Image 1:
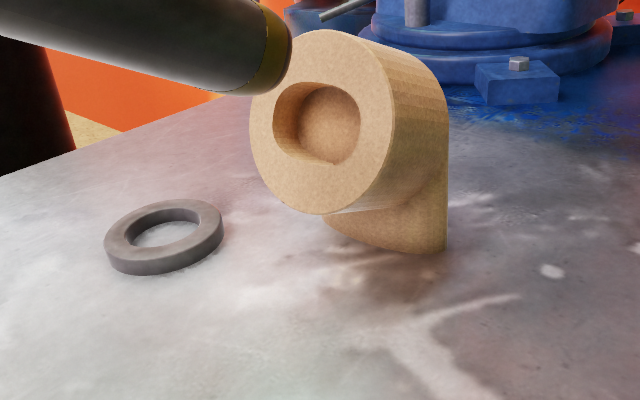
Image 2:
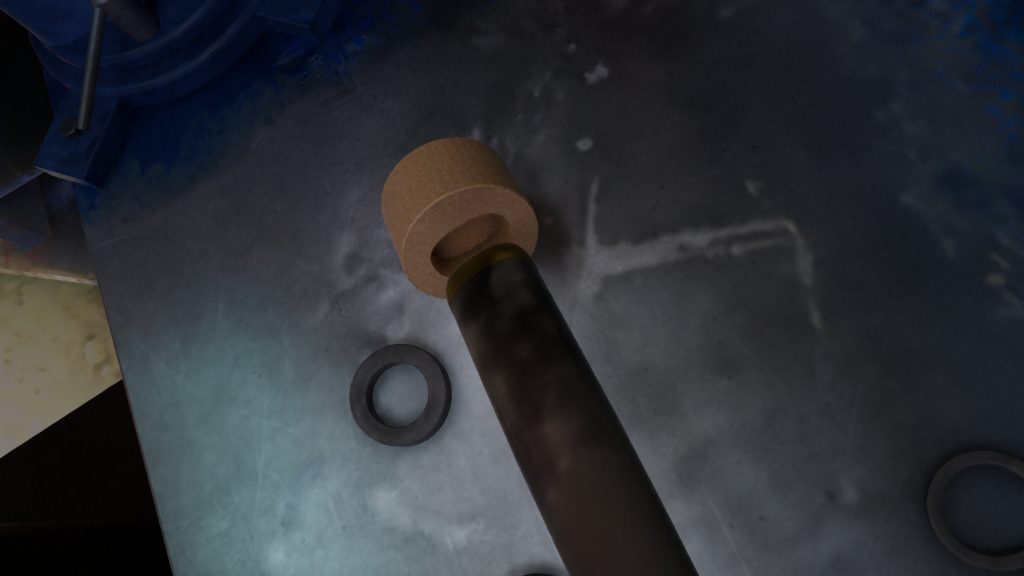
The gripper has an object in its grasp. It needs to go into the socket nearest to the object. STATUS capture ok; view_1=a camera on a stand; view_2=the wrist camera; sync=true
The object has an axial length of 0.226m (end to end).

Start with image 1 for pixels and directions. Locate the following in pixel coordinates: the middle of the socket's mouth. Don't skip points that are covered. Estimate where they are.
[313, 123]
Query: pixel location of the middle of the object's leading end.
[250, 54]
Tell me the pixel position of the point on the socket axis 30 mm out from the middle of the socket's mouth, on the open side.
[237, 116]
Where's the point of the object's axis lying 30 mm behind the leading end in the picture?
[144, 16]
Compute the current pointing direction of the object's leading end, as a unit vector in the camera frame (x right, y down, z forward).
[0.58, 0.04, 0.81]
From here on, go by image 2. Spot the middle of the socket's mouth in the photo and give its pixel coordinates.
[471, 246]
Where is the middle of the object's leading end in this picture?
[485, 272]
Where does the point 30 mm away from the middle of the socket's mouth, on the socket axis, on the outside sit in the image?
[498, 299]
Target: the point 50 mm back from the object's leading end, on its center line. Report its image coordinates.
[536, 374]
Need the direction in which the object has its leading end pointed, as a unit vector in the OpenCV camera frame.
[-0.31, -0.58, 0.76]
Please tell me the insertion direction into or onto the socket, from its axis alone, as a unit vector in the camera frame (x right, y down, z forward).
[-0.34, -0.64, 0.69]
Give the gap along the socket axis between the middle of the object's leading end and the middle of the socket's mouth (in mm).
31 mm
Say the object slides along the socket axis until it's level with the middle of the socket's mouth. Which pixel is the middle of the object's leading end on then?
[458, 217]
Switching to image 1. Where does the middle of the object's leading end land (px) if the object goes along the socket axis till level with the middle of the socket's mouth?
[328, 71]
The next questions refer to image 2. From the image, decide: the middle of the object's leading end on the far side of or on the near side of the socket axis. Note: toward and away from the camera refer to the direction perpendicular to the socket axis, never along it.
Near side
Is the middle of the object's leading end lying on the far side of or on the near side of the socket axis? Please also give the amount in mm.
Near side, 15 mm
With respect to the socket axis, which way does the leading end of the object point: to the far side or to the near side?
Far side
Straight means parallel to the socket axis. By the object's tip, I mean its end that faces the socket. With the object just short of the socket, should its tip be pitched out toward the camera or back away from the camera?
Out toward the camera
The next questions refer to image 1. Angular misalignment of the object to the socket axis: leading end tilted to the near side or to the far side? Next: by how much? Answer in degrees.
Far side, 1 deg
